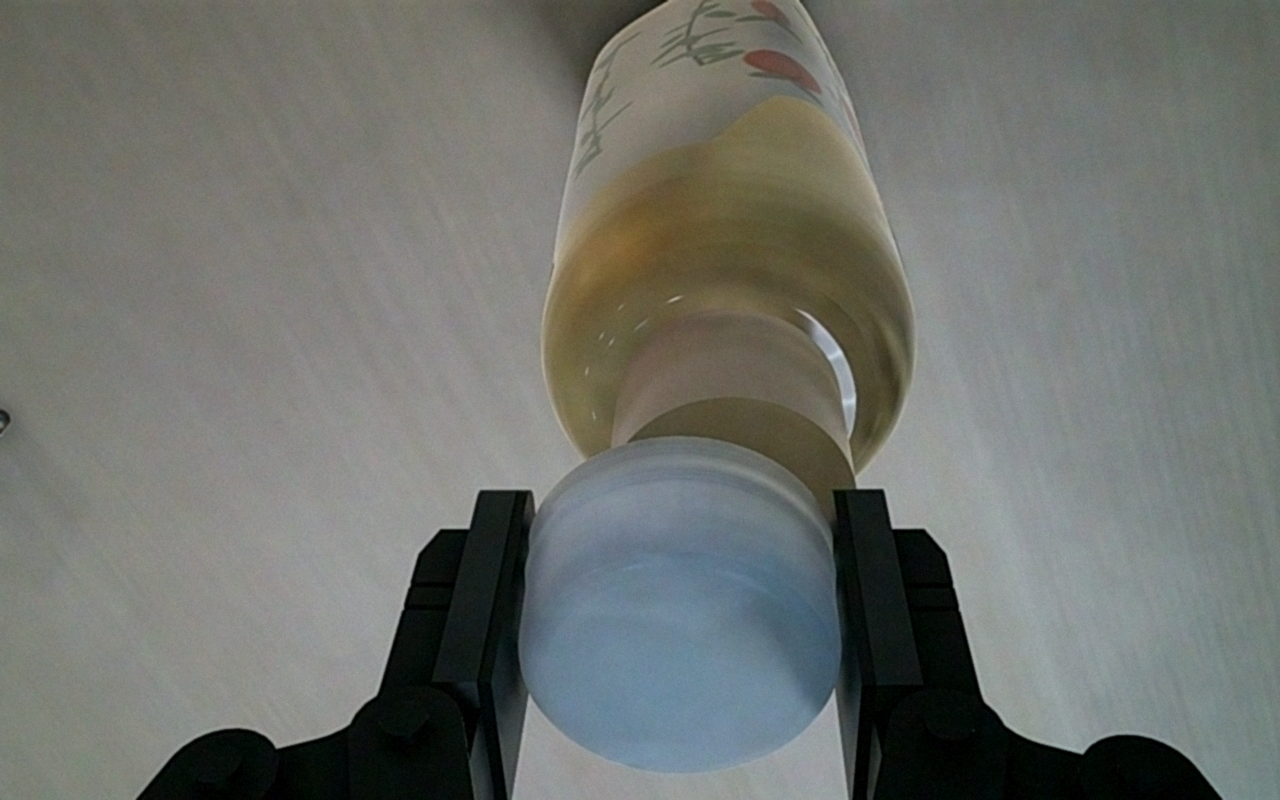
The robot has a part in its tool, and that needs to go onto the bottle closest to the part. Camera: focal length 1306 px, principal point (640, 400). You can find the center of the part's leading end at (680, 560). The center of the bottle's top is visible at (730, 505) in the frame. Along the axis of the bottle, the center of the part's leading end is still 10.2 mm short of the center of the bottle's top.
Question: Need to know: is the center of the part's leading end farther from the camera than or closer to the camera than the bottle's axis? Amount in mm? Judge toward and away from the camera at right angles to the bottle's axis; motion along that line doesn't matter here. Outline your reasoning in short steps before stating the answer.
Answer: Leading end at (680, 560), bottle at (730, 505)
Gap along the axis ≈ 10.2 mm
Pushed straight on, it lands at (681, 515)
Its miss has a component of 10.4 px farther from the camera
Scale that way ≈ 5.81 px/mm
Offset = 10.4 / 5.81 = 1.8 mm
So: Farther, 1.8 mm
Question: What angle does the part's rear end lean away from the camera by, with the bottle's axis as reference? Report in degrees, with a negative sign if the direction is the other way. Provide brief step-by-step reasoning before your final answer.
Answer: Leading end at (680, 560)
20 mm back along its center line: (678, 668)
If it were straight, that would be at (676, 662)
The difference has a component of 6.1 px farther from the camera
At about 6.22 px/mm, that's 6.1 / 6.22 = 1.0 mm
Its rear end leans asin(1.0 / 20) = 3° that way, so its leading end points closer to the camera
So: 3
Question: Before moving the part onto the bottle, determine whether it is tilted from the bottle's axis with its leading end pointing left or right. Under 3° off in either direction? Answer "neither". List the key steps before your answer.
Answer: Leading end at (680, 560)
20 mm back along its center line: (678, 668)
If it were straight, that would be at (676, 662)
The difference has a component of 2.0 px right
At about 8.26 px/mm, that's 2.0 / 8.26 = 0.2 mm
Its rear end leans asin(0.2 / 20) = 1° that way, so its leading end points left
So: neither
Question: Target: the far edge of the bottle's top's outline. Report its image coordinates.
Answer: (728, 604)
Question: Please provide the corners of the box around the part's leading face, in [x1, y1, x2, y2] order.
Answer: [527, 434, 834, 669]
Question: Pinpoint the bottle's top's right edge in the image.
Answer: (858, 506)
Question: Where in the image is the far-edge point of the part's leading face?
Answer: (681, 669)
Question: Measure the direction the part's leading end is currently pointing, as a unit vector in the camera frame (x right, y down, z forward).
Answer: [0.03, -0.56, 0.83]
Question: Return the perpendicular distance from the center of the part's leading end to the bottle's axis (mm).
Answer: 7.0 mm
